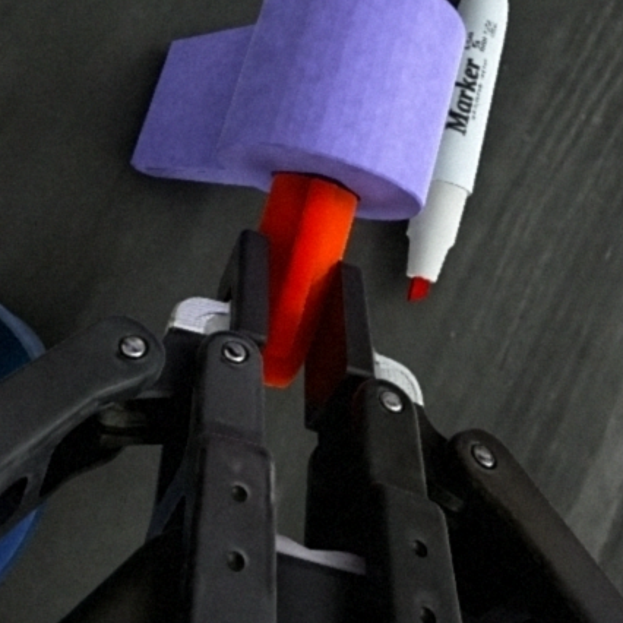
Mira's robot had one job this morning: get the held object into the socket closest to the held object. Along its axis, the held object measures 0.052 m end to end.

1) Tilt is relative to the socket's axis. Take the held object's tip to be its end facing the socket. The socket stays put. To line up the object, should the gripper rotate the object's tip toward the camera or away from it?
Rotate the tip 2° toward the camera.
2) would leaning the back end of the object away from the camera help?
yes
